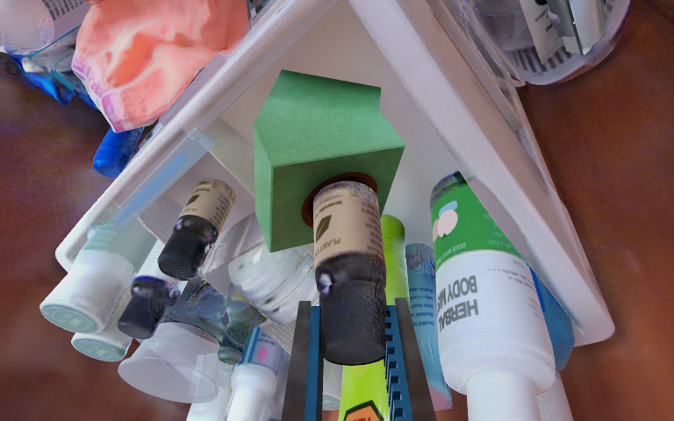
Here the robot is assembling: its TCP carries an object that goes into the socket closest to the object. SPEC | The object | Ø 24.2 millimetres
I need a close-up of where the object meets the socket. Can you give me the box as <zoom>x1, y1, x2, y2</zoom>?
<zoom>210, 90, 510, 390</zoom>
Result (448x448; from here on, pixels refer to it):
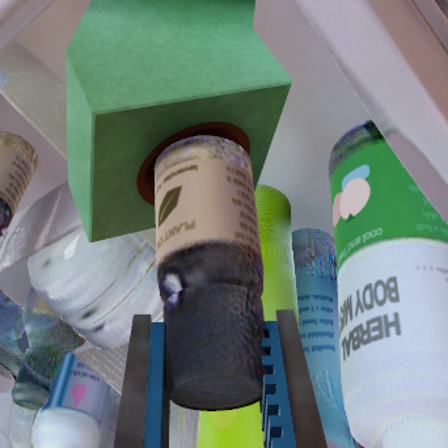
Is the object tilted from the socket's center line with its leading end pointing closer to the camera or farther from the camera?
Farther
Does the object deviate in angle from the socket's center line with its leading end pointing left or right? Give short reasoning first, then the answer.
Leading end at [202, 164]
50 mm back along its center line: [216, 354]
If it were straight, that would be at [297, 339]
The difference has a component of 77.9 px left
At about 4.98 px/mm, that's 77.9 / 4.98 = 15.6 mm
Its tail end leans asin(15.6 / 50) = 18° that way, so its leading end points right
Answer: Right
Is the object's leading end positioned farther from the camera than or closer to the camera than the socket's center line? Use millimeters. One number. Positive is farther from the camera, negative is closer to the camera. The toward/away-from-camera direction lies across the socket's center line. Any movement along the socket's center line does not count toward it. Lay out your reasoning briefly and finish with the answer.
Leading end at [202, 164], socket at [194, 167]
Gap along the axis ≈ 6.4 mm
Pushed straight in, it lands at [192, 147]
Its miss has a component of 18.7 px closer to the camera
Scale that way ≈ 2.29 px/mm
Offset = 18.7 / 2.29 = 8.2 mm
Answer: -8.2
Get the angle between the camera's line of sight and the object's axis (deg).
49
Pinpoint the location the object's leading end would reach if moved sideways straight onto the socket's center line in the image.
[203, 184]
